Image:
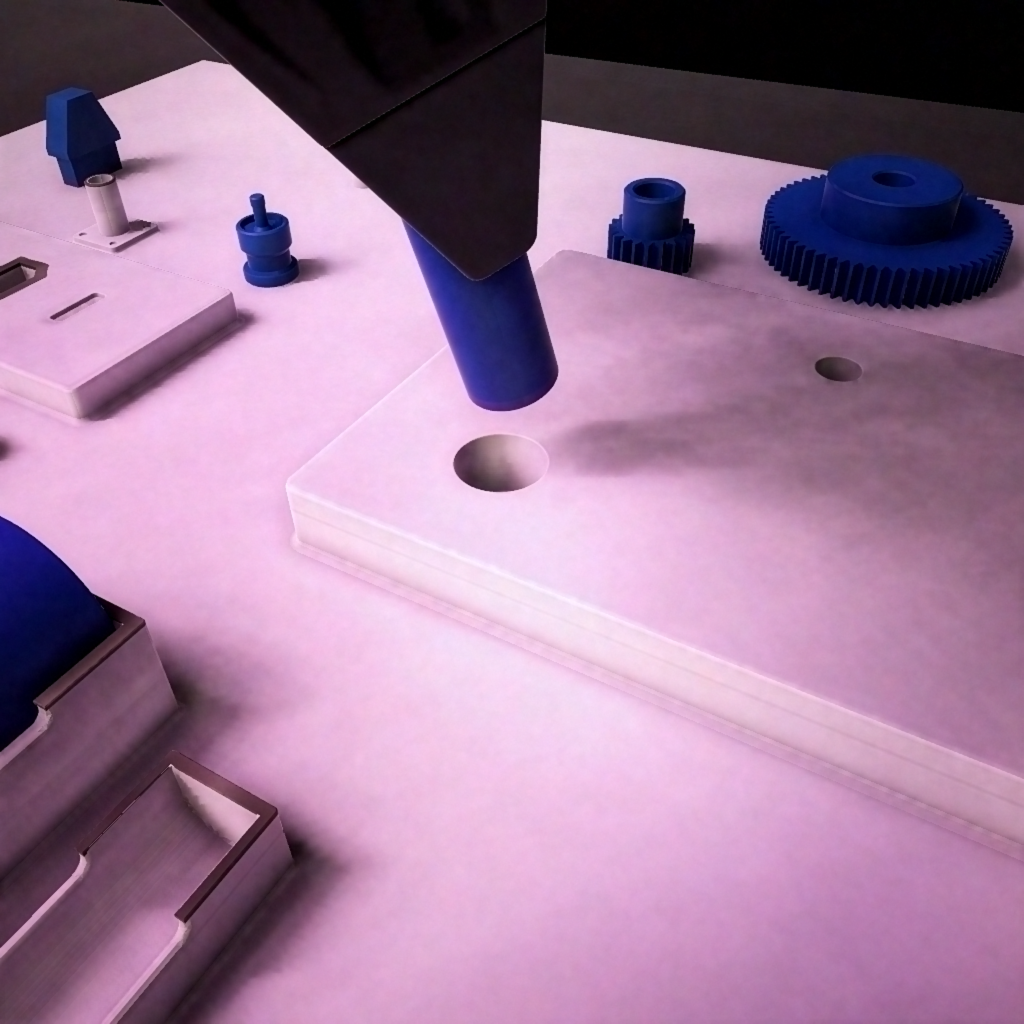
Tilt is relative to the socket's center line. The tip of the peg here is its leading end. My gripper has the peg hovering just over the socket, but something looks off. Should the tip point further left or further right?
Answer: Further left.
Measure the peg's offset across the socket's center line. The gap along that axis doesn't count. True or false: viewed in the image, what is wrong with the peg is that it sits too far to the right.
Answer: True
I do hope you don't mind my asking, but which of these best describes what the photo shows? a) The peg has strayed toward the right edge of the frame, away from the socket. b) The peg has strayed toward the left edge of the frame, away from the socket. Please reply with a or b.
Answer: a
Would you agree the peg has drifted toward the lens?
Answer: No
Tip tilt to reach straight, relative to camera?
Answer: 8° toward the camera.
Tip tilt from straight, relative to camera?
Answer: 8° away from the camera.
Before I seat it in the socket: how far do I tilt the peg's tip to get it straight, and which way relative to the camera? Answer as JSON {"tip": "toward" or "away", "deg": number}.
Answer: {"tip": "toward", "deg": 8}
